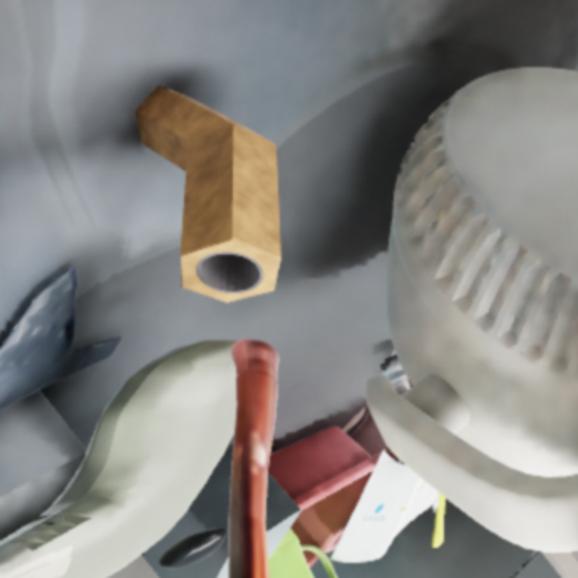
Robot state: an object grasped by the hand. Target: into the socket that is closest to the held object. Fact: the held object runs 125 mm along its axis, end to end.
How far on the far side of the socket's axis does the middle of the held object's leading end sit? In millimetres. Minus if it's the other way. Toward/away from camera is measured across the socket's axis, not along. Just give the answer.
1.8

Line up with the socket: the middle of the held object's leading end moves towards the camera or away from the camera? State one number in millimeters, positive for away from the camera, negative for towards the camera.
-1.8

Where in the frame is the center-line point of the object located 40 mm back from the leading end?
(253, 529)

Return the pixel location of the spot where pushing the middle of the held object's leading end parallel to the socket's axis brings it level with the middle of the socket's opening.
(254, 278)

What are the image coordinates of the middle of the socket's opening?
(229, 273)

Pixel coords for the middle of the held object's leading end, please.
(254, 348)
